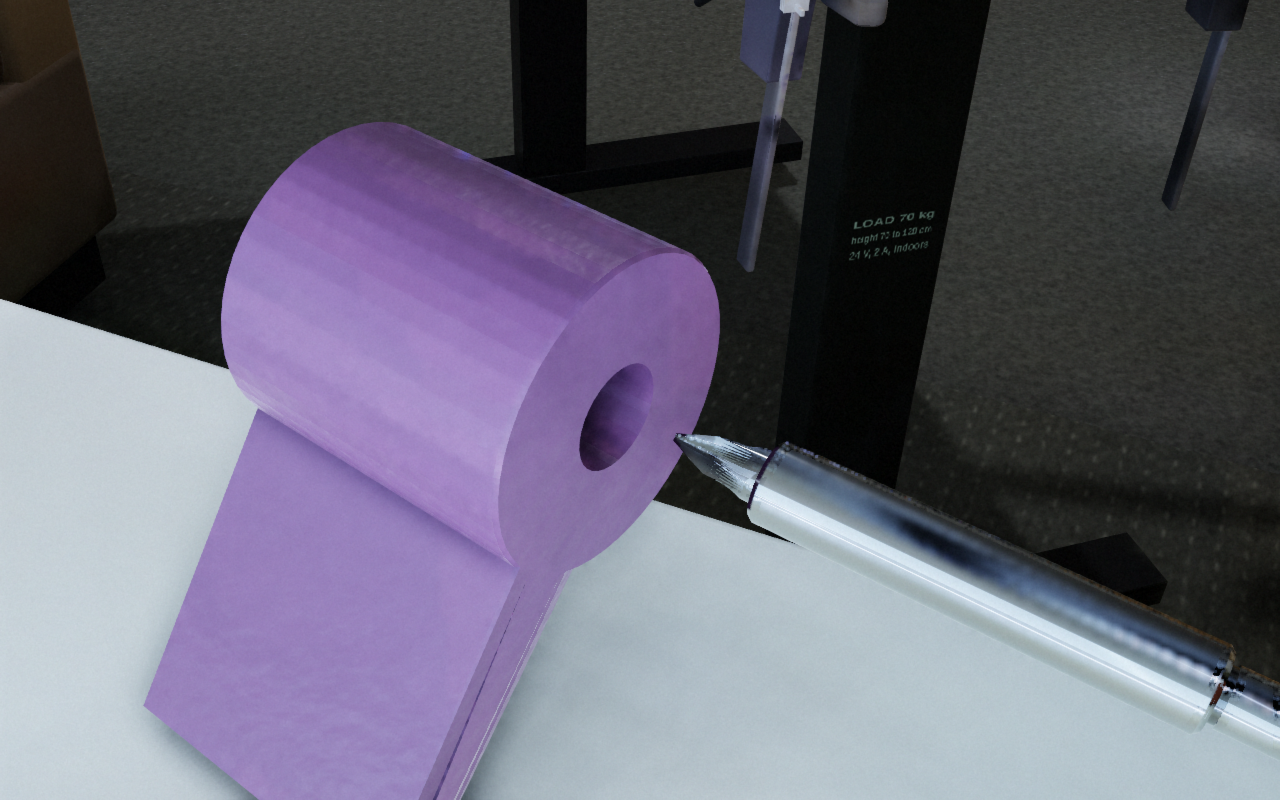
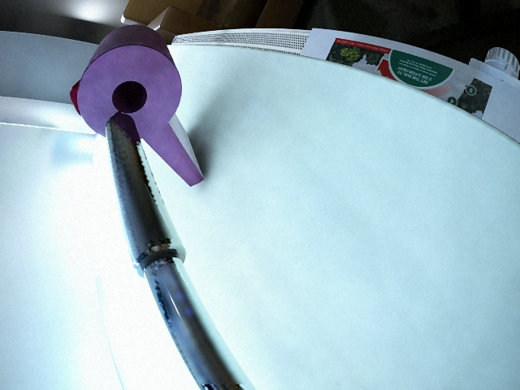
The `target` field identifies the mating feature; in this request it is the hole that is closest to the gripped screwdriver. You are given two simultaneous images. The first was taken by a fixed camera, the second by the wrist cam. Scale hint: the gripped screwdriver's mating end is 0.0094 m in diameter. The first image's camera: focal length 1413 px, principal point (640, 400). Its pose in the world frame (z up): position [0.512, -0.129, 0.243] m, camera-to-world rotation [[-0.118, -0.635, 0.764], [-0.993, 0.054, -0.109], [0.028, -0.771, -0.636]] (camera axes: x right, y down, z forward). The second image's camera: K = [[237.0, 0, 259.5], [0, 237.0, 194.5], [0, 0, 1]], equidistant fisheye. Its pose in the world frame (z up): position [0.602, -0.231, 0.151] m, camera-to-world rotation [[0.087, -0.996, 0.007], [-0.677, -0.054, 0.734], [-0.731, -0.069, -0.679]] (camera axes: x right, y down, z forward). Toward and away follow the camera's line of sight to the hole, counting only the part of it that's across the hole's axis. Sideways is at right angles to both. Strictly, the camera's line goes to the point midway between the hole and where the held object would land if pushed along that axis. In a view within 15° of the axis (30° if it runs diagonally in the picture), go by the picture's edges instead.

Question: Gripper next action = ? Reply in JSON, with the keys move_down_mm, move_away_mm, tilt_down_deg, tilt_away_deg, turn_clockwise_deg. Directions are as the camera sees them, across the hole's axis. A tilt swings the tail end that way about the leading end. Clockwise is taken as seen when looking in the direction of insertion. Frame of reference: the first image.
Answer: {"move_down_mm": 1.1, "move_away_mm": 4.1, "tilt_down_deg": 2, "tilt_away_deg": -8, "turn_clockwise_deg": 0}
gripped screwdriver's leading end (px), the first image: (675, 436)
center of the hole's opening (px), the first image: (617, 417)
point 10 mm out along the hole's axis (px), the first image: (688, 455)
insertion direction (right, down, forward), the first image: [-0.79, -0.41, 0.46]
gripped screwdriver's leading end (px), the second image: (117, 112)
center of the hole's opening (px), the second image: (129, 97)
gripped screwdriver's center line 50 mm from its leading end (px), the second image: (146, 224)
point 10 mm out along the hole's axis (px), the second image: (129, 110)
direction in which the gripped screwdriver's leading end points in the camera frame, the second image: [-0.54, -0.65, 0.53]
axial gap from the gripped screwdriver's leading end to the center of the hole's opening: 10 mm
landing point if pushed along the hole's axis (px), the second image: (118, 100)
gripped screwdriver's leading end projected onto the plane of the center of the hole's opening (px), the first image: (606, 400)
